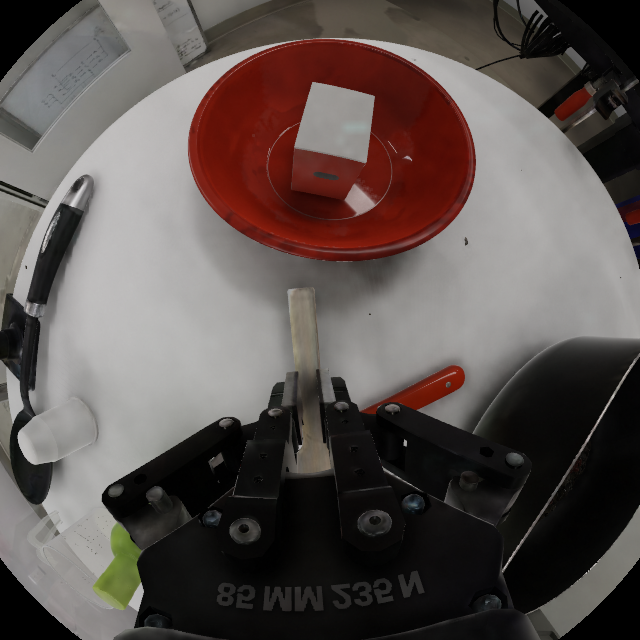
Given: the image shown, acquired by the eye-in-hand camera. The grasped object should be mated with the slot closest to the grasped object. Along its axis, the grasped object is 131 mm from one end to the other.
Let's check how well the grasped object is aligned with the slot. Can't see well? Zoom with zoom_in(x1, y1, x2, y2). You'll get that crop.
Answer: zoom_in(170, 100, 480, 410)
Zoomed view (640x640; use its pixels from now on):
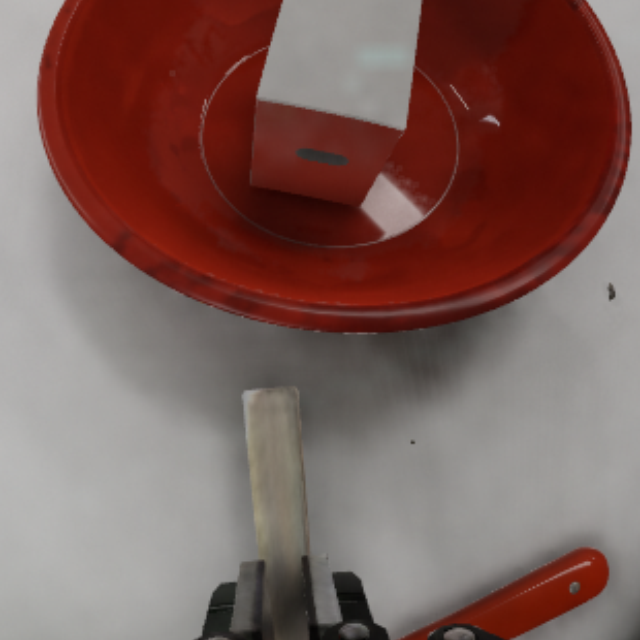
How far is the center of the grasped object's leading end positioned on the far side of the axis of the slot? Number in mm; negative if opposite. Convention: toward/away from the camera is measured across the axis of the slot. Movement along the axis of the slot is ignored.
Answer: -1.6
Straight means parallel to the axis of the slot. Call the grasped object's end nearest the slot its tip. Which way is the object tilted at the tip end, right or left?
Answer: Left
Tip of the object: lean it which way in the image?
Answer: Right
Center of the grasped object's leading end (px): (269, 388)
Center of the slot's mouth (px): (322, 157)
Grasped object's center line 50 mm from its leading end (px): (288, 586)
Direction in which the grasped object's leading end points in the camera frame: [-0.09, -1.00, -0.04]
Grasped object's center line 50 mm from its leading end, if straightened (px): (238, 585)
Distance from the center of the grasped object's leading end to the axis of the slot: 3.1 mm
